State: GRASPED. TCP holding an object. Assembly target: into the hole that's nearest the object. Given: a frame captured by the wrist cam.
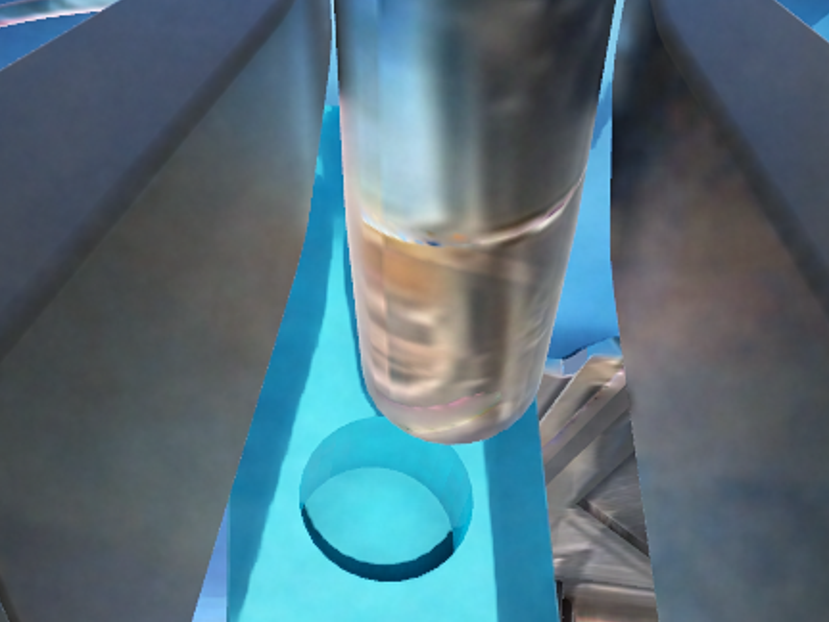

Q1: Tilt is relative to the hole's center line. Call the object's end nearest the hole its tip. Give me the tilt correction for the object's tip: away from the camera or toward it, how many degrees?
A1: Toward the camera, 4°
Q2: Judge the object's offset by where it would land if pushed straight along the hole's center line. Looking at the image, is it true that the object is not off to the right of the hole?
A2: No
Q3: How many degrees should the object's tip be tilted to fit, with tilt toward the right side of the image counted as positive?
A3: -5°
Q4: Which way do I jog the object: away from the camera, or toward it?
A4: toward
